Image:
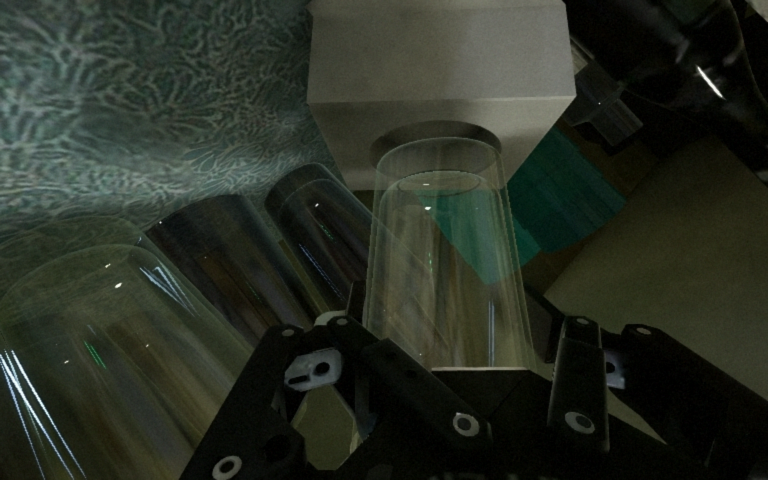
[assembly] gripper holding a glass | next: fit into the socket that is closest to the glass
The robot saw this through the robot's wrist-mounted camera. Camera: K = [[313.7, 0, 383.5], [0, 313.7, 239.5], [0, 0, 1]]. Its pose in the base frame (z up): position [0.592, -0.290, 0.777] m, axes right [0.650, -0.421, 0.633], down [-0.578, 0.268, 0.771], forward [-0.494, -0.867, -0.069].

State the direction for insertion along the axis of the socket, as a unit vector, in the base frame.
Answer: [0.48, -0.45, -0.75]

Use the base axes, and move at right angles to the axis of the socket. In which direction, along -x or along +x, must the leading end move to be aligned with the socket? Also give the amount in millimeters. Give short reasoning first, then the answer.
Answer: Move right ≈ -2.2 mm, along [0.73, -0.28, 0.63]
Move farther from the camera ≈ -0.1 mm, along [-0.49, -0.85, 0.20]
x: -2.2 × 0.73 + -0.1 × -0.49 = -1.6 mm
So: -x, 1.6 mm

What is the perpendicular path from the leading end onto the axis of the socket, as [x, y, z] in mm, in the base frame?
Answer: [-1.5, 0.7, -1.4]

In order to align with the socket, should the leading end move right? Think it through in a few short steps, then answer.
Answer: Leading end at (437, 162), socket at (432, 157)
Gap along the axis ≈ 2.5 mm
Pushed straight in, it lands at (437, 157)
Its miss has a component of 4.3 px right
Scale that way ≈ 1.93 px/mm
Offset = 4.3 / 1.93 = 2.2 mm
So: no

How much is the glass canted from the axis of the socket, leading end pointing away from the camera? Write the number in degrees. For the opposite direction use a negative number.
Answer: -4

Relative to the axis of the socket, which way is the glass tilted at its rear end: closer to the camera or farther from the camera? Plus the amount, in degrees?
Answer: farther, 4°
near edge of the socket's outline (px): (431, 120)
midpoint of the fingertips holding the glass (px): (435, 290)
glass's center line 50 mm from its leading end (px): (440, 257)
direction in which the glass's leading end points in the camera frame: [-0.01, -0.99, 0.15]
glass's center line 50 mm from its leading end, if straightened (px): (438, 256)
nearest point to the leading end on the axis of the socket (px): (432, 162)
